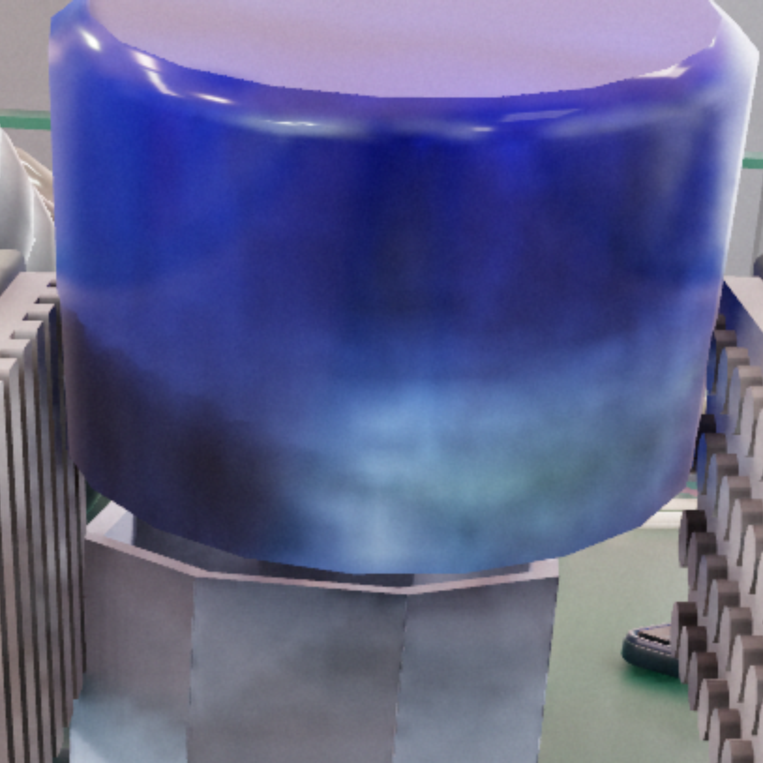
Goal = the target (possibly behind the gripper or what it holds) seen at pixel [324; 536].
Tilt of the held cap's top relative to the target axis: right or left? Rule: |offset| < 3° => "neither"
neither
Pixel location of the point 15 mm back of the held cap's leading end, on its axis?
[394, 142]
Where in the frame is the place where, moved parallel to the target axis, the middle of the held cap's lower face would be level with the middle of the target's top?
[366, 556]
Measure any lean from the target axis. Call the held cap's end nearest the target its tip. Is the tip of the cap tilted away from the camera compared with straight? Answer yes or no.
yes
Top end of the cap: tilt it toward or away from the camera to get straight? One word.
away
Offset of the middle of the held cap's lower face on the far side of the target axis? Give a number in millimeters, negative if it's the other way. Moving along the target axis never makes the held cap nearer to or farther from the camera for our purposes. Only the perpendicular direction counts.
-4.9
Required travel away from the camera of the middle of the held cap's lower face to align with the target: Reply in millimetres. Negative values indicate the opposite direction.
4.9
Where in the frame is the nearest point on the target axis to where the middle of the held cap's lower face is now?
[333, 408]
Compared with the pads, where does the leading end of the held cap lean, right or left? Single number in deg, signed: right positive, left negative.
-1.9
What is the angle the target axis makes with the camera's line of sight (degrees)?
79.0
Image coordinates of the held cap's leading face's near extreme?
[370, 575]
